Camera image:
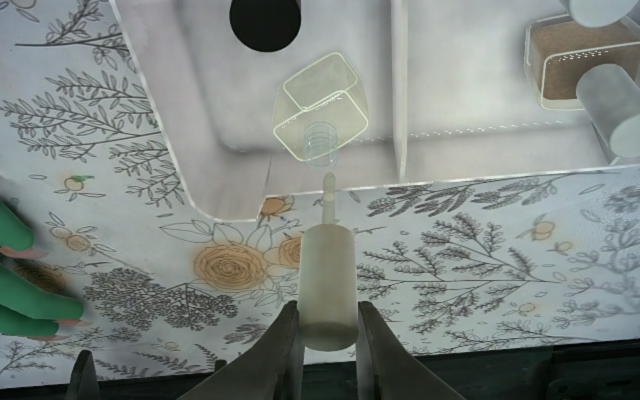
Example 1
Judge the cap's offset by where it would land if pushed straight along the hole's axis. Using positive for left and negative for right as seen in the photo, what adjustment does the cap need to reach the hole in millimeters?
+3 mm
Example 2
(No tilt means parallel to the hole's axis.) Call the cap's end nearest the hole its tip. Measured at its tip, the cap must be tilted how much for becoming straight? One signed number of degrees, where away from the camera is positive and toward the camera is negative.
+3°
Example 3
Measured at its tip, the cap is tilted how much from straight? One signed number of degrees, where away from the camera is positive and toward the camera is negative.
-3°
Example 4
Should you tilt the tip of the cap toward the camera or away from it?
away
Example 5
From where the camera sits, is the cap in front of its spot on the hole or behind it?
behind
